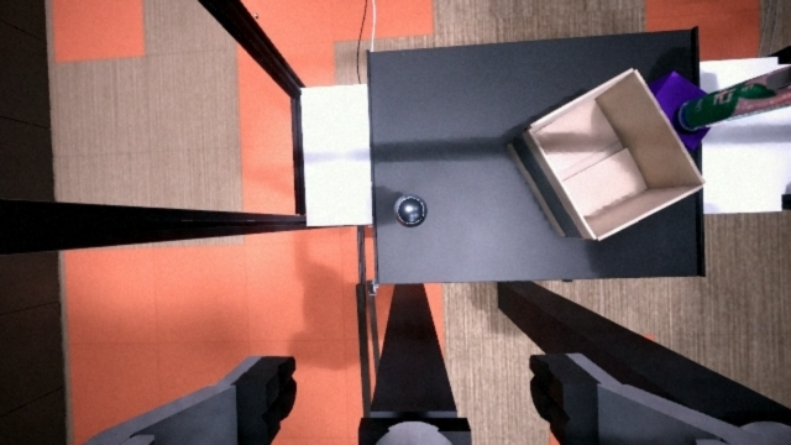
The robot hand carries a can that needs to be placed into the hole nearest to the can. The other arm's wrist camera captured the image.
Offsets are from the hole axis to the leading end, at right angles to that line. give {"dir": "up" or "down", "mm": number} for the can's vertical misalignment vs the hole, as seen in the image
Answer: {"dir": "up", "mm": 4.7}

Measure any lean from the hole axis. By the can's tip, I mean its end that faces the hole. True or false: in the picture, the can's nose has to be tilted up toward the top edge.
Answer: False

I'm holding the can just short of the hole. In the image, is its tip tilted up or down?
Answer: Up

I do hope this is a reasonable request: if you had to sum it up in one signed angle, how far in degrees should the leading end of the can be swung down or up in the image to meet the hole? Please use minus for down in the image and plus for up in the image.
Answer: -5°

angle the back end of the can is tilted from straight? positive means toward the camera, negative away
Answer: -7°
